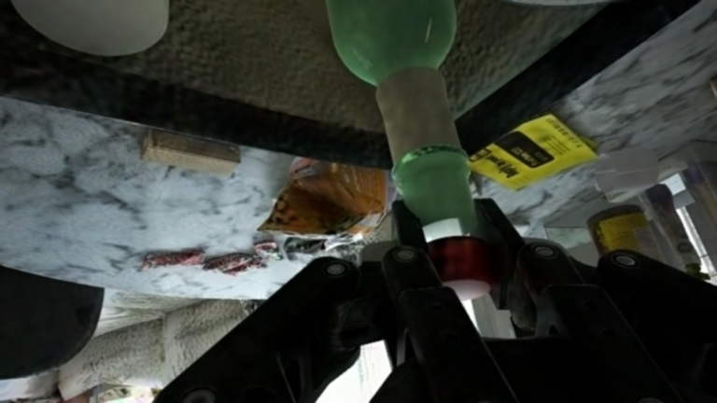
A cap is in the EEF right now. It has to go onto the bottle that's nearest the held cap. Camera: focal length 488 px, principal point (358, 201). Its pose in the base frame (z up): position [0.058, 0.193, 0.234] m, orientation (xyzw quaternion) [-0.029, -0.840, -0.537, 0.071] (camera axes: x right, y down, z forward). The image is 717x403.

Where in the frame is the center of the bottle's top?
(445, 231)
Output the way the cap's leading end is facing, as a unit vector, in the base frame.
[-0.10, 0.09, -0.99]
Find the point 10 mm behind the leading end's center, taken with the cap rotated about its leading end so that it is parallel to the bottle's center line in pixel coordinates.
(457, 281)
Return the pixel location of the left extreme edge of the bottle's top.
(412, 238)
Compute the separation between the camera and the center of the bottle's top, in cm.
16.0 cm
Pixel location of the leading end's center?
(449, 251)
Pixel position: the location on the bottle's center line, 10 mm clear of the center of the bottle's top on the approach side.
(452, 260)
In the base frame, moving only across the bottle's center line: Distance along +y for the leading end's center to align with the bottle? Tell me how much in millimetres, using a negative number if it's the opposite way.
0
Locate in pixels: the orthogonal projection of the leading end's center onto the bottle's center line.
(450, 251)
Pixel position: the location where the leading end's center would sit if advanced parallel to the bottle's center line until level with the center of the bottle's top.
(445, 231)
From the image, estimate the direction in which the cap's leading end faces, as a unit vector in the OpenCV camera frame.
[-0.05, -0.87, 0.50]
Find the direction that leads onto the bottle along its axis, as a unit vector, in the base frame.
[0.00, 0.00, -1.00]
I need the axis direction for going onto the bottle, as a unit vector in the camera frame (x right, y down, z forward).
[-0.15, -0.90, 0.41]
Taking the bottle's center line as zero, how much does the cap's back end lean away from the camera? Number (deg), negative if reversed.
-6
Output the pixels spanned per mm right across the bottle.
3.1
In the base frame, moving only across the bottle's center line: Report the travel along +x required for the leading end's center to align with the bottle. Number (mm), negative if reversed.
0
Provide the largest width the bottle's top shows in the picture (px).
68
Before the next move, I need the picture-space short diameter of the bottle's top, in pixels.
22
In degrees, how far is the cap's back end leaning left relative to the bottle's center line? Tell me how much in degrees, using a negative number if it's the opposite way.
4
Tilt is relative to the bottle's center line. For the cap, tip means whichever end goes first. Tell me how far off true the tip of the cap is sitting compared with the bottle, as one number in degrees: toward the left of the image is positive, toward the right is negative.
-4°
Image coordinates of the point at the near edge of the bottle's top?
(442, 219)
